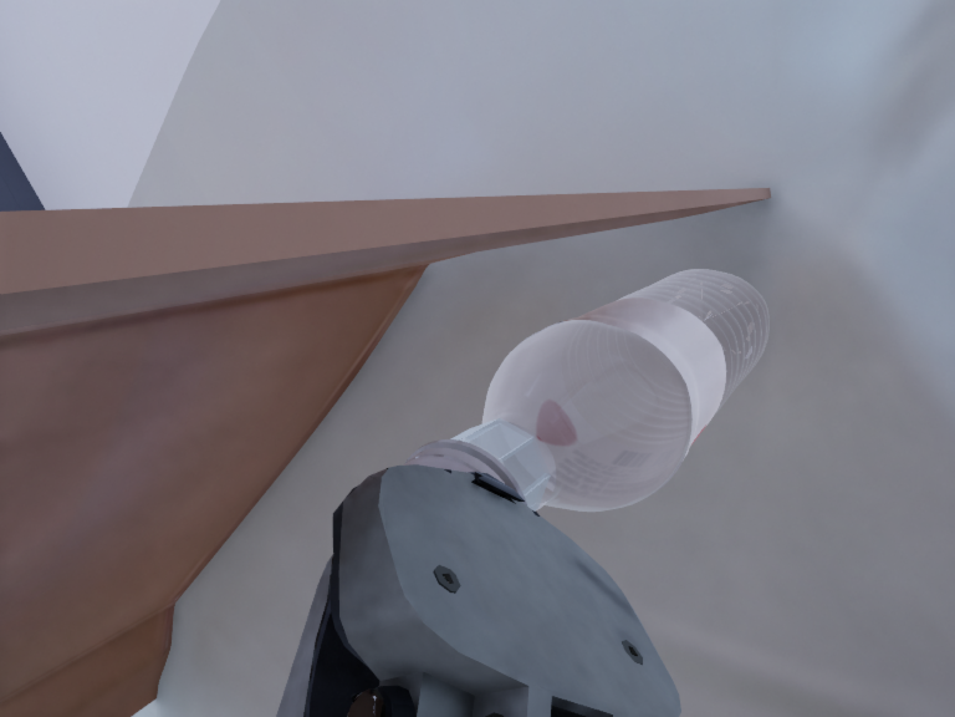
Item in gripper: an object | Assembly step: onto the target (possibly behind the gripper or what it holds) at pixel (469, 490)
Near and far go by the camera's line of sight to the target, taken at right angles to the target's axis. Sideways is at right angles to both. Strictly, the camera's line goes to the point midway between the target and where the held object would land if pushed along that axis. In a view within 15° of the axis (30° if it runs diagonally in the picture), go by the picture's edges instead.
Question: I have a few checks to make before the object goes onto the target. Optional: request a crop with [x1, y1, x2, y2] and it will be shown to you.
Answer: [360, 400, 580, 620]
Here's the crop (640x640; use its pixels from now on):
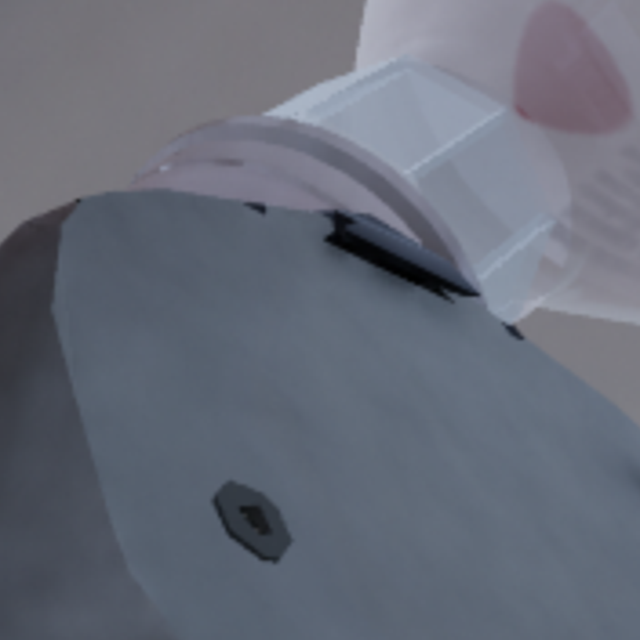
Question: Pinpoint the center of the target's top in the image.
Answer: [318, 265]
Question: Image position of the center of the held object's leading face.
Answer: [298, 308]
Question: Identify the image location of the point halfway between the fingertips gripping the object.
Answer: [195, 303]
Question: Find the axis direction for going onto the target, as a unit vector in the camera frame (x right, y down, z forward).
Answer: [0.54, -0.21, 0.82]
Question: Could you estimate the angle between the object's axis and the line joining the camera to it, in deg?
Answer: 43°
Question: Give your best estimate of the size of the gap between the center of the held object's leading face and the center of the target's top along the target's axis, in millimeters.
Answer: 7 mm
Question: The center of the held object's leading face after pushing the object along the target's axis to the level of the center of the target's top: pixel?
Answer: [347, 273]
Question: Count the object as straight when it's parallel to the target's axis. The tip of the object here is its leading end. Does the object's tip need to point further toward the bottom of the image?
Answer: Yes
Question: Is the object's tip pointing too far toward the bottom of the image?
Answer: No
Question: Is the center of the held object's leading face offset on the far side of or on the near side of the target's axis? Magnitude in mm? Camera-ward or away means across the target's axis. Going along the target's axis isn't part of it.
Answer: near side, 2 mm
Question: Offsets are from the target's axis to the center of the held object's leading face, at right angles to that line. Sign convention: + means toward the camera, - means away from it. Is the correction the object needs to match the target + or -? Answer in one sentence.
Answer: The correction is -.
